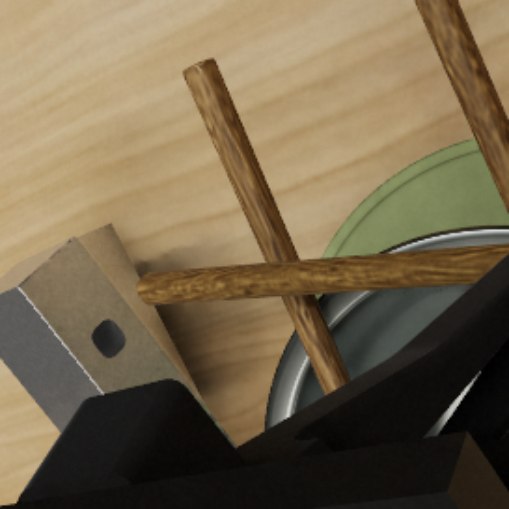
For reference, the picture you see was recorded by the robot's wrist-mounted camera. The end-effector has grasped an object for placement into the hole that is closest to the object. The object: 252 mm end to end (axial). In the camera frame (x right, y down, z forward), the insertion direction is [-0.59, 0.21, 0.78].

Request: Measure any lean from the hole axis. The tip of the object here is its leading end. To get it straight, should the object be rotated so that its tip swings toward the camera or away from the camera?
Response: Toward the camera

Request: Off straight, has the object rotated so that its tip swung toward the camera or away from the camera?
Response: Away from the camera

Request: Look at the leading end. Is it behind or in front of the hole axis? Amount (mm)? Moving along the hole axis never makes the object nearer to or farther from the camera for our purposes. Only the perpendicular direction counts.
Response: in front, 0.6 mm

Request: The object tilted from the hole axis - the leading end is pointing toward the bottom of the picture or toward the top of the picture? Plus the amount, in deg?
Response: up, 9°

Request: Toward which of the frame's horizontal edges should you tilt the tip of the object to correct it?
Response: Toward the bottom edge

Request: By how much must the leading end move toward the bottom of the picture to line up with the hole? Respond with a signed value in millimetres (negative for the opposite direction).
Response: 8.7

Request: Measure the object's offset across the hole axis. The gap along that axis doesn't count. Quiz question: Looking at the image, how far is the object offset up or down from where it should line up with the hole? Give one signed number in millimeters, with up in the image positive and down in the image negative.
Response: +8.7 mm

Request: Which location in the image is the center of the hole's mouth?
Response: [109, 338]

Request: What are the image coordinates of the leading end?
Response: [148, 288]

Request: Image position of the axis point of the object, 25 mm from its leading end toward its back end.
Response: [206, 284]

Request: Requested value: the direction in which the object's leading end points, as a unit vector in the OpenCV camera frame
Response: [-0.59, 0.05, 0.81]

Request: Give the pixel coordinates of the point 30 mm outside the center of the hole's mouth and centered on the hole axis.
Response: [171, 317]

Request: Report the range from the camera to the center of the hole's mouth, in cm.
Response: 31.5 cm

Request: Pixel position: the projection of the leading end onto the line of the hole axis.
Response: [162, 320]

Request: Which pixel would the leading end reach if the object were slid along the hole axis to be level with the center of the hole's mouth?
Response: [96, 308]

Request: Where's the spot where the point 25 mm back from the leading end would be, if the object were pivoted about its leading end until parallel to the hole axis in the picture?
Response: [207, 266]

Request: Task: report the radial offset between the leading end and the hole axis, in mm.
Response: 8.7 mm
